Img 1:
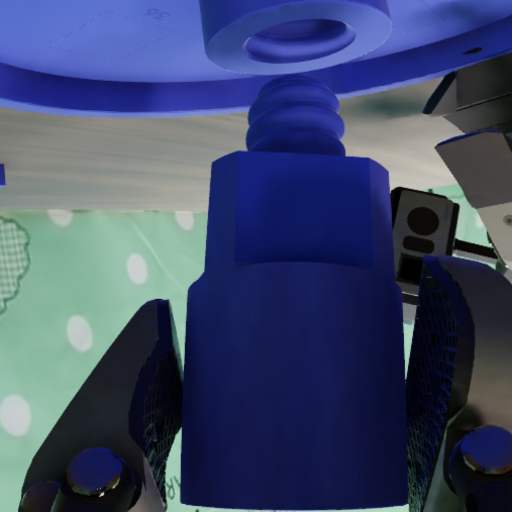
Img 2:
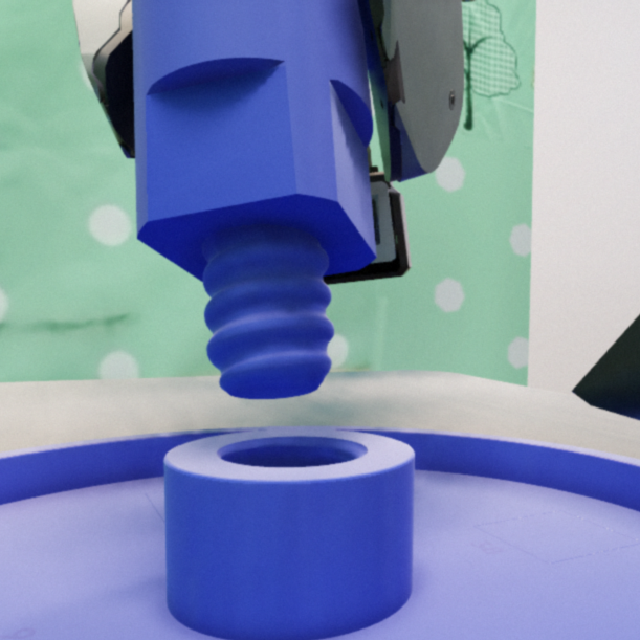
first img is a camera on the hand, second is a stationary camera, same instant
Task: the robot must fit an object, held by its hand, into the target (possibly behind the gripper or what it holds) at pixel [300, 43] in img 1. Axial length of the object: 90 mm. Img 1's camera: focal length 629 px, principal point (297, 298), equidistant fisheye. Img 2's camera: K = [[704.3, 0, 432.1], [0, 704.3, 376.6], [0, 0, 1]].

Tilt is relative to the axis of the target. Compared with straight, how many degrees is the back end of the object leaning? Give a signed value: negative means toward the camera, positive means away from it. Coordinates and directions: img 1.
-18°

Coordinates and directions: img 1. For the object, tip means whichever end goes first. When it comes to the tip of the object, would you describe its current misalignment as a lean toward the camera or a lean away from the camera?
Away

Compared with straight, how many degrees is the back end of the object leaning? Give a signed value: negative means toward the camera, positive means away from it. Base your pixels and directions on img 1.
-18°

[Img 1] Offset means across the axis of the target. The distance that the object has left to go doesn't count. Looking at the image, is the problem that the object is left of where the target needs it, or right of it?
It's left of it.

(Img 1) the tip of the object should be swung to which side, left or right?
left

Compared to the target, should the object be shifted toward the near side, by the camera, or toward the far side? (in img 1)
Toward the near side, 3.5 mm.

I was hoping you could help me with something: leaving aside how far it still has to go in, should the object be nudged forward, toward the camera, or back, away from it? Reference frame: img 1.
forward

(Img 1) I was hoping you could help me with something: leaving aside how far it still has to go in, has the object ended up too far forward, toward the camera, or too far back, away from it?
back
